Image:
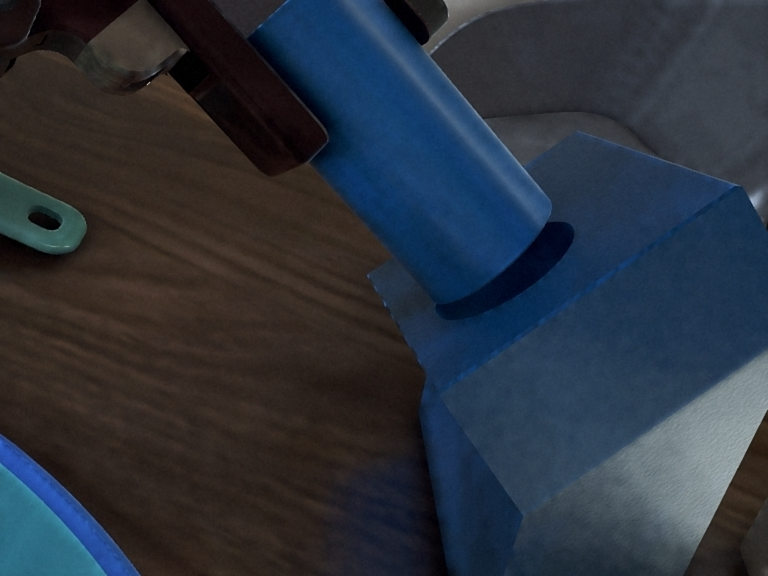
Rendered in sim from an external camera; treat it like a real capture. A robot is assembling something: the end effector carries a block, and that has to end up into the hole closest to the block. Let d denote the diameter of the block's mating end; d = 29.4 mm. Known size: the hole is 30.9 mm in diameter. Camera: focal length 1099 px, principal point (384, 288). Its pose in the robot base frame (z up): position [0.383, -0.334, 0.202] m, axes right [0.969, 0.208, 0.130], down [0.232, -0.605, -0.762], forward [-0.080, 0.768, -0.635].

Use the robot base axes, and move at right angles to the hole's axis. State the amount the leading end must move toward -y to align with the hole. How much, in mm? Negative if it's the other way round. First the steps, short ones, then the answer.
Move to the right ≈ 0.0 mm, along [0.69, 0.43, 0.58]
Move away from the viewer ≈ 0.6 mm, along [-0.22, 0.89, -0.39]
y: 0.0 × 0.43 + 0.6 × 0.89 = 0.5 mm
=> -0.5

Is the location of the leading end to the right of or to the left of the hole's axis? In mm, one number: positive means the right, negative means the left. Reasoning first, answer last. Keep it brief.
Leading end at (491, 251), hole at (503, 269)
Gap along the axis ≈ 4.6 mm
Pushed straight in, it lands at (503, 270)
Its miss has a component of 0.0 px to the right
Scale that way ≈ 5.22 px/mm
Offset = 0.0 / 5.22 = 0.0 mm
=> 0.0

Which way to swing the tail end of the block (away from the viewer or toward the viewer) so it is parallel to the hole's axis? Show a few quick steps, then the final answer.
If it were straight, the block would be seen about 71° from end-on
It's seen about 73° from end-on
Its tail end leans 73 - 71 = 2° away from the viewer, so its leading end points toward the viewer
=> toward

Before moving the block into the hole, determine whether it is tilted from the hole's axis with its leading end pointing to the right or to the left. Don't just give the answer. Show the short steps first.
Leading end at (491, 251)
50 mm back along its center line: (316, 50)
If it were straight, that would be at (346, 27)
The difference has a component of 37.4 px to the left
At about 5.62 px/mm, that's 37.4 / 5.62 = 6.7 mm
Its tail end leans asin(6.7 / 50) = 8° that way, so its leading end points to the right
=> right

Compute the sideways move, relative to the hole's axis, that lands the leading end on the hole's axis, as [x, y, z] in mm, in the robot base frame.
[-0.1, 0.6, -0.3]

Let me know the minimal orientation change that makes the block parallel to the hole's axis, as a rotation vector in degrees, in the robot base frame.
[0, 8, -2]

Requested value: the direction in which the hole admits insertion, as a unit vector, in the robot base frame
[0.69, -0.14, -0.71]

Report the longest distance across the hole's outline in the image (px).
161 px

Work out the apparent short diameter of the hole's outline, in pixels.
54 px

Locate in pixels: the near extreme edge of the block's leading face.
(504, 271)

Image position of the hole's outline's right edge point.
(571, 225)

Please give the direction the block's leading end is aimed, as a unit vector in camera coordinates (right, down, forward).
[0.65, 0.72, 0.25]

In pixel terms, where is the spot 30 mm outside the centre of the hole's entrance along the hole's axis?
(419, 141)

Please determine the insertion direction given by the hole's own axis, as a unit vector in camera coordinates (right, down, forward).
[0.55, 0.79, 0.29]
